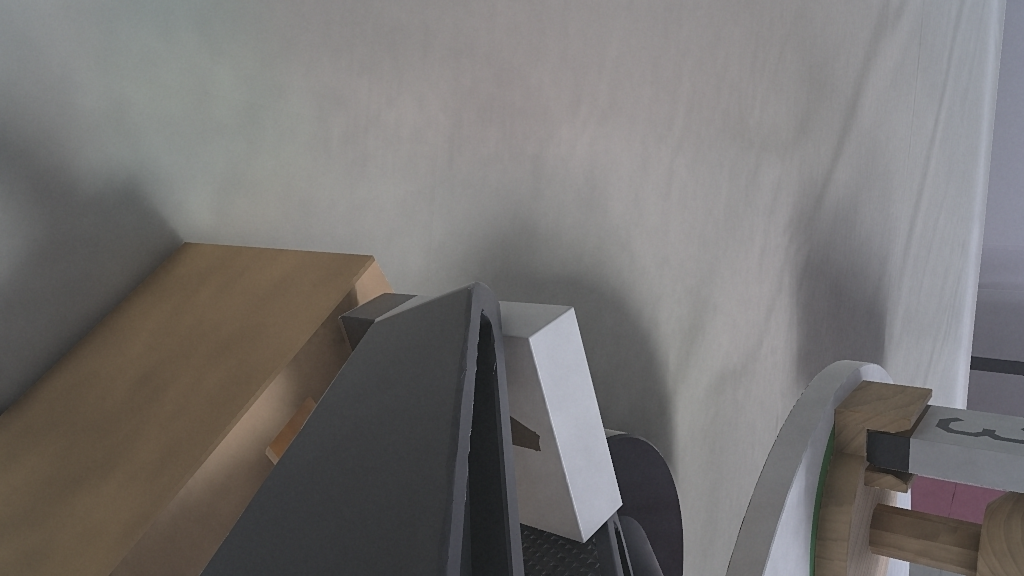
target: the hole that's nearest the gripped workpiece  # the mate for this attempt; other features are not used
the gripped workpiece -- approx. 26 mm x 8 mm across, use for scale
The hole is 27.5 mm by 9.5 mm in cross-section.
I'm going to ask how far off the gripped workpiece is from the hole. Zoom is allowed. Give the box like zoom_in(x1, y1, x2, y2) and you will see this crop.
zoom_in(110, 16, 670, 576)
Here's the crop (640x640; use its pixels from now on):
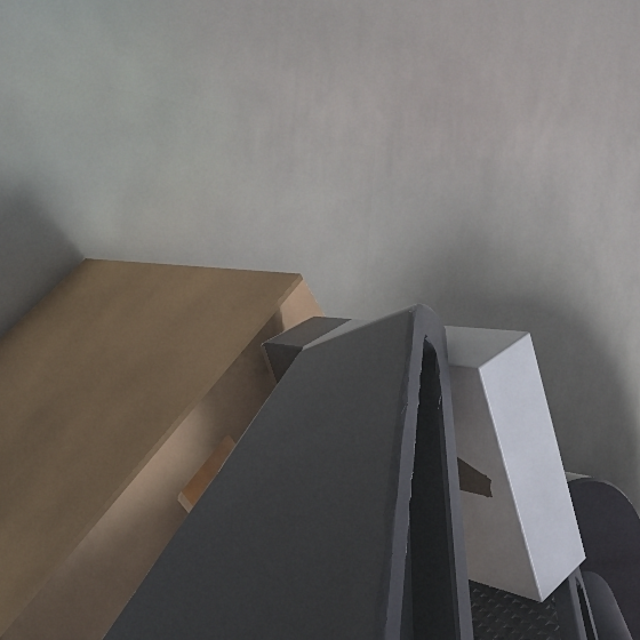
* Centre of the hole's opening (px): (258, 538)
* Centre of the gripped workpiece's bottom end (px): (312, 425)
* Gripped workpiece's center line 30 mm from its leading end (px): (498, 462)
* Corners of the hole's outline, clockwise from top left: (228, 433), (327, 571), (287, 634), (176, 497)
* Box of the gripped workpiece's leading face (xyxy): [254, 316, 364, 532]
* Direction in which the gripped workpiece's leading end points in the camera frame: [-0.72, -0.04, 0.69]
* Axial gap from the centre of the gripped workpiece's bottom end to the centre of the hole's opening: 3.9 mm
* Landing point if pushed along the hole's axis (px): (289, 421)
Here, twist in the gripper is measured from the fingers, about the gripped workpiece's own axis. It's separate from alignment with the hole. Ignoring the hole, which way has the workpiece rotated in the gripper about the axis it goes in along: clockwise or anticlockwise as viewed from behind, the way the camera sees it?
clockwise
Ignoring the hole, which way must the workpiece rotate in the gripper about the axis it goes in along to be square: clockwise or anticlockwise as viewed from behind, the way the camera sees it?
anticlockwise
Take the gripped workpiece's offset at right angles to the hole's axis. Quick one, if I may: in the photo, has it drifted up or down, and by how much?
Up, 14.5 mm
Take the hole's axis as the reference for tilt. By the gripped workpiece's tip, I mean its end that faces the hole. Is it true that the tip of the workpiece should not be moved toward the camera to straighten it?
No
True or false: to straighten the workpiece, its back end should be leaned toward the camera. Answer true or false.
false
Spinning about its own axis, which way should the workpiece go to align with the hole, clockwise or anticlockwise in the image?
It should go anticlockwise.
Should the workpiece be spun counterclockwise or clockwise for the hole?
Counterclockwise
